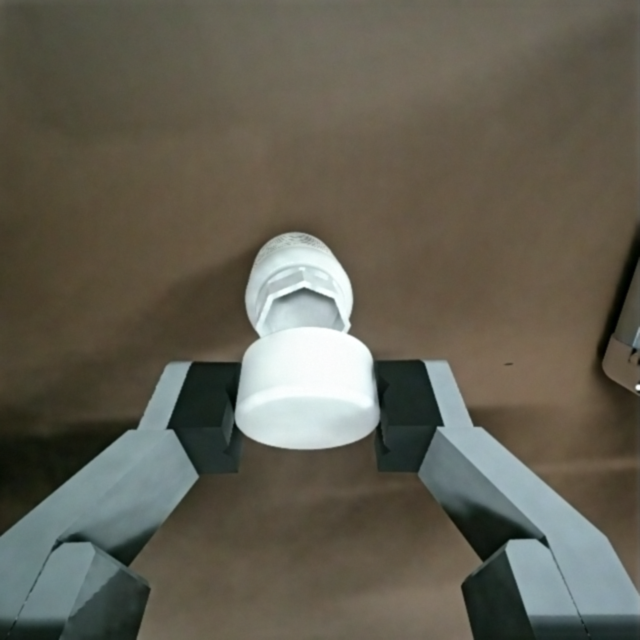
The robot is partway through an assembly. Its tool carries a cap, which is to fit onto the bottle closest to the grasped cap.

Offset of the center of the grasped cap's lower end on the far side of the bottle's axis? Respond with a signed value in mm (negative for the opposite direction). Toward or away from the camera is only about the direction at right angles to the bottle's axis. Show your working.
Leading end at [308, 366], bottle at [304, 326]
Gap along the axis ≈ 11.7 mm
Pushed straight on, it lands at [304, 343]
Its miss has a component of 16.4 px further from the camera
Scale that way ≈ 3.48 px/mm
Offset = 16.4 / 3.48 = 4.7 mm
Answer: 4.7
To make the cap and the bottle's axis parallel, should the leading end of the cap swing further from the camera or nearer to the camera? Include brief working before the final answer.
If it were straight, the cap would be seen about 31° from end-on
It's seen about 58° from end-on
Its back end leans 58 - 31 = 27° further from the camera, so its leading end points nearer to the camera
Answer: Further
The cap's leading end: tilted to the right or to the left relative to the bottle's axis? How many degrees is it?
Right, 7 degrees
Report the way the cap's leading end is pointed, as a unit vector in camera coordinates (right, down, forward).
[-0.02, -0.77, 0.64]
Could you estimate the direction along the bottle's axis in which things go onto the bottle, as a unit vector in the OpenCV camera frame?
[-0.11, -0.38, 0.92]
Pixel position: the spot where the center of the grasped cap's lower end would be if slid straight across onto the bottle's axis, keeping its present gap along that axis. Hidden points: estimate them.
[307, 347]
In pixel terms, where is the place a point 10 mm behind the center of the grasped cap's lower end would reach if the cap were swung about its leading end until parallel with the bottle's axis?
[311, 391]
